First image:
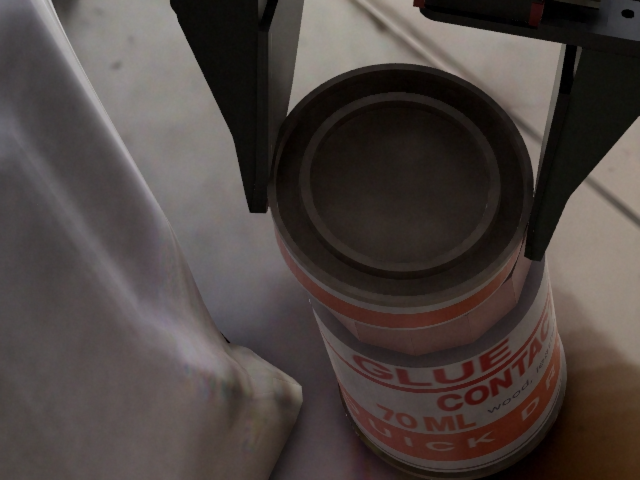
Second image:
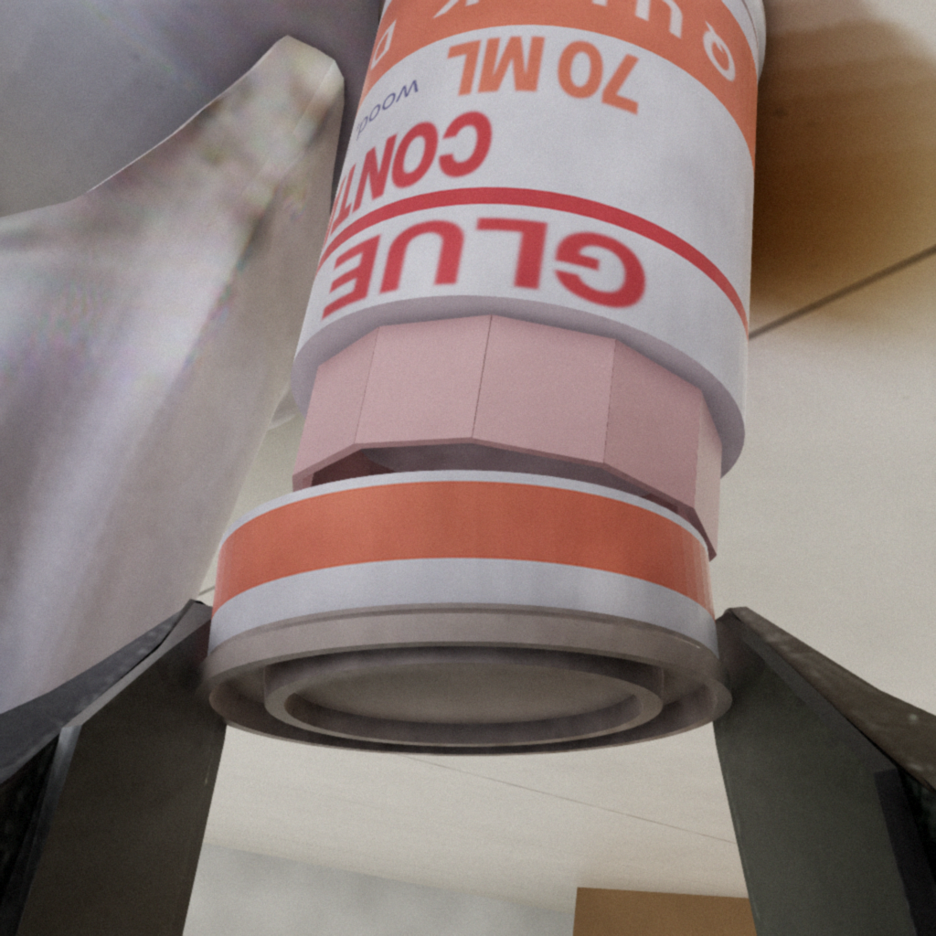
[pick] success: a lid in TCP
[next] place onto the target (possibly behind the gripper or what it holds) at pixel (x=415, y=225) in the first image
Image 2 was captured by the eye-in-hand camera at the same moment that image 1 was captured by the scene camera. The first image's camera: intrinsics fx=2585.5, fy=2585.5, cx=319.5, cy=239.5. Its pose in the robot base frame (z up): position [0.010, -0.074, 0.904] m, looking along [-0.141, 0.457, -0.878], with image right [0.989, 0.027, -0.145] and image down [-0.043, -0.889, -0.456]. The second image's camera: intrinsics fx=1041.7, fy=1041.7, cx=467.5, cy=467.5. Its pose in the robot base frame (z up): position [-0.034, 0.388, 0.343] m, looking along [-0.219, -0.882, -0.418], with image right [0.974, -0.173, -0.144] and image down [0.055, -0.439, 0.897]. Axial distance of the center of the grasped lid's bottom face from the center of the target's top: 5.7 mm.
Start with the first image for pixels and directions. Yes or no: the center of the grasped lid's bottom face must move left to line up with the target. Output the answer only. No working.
No

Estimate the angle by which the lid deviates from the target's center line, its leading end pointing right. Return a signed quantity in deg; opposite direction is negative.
-8

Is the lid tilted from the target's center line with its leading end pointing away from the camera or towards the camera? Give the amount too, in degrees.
Away, 3°

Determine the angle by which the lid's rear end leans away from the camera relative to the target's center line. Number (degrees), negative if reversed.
-3

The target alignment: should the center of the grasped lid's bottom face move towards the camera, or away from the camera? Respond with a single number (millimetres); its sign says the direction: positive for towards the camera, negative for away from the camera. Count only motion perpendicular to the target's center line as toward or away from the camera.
1.6

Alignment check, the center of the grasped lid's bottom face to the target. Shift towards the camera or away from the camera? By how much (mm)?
Towards, 1.6 mm
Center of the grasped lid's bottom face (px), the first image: (398,214)
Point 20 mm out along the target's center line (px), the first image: (406,190)
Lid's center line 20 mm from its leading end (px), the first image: (400,180)
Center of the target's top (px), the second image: (498,536)
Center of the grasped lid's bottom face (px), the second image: (464,570)
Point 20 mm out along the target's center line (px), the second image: (478,672)
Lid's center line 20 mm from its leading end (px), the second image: (464,711)
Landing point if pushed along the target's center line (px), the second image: (470,532)
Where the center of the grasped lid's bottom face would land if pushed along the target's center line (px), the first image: (400,223)

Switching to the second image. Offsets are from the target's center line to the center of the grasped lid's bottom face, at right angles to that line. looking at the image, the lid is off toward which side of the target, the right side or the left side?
the left side

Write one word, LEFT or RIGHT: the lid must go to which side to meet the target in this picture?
RIGHT
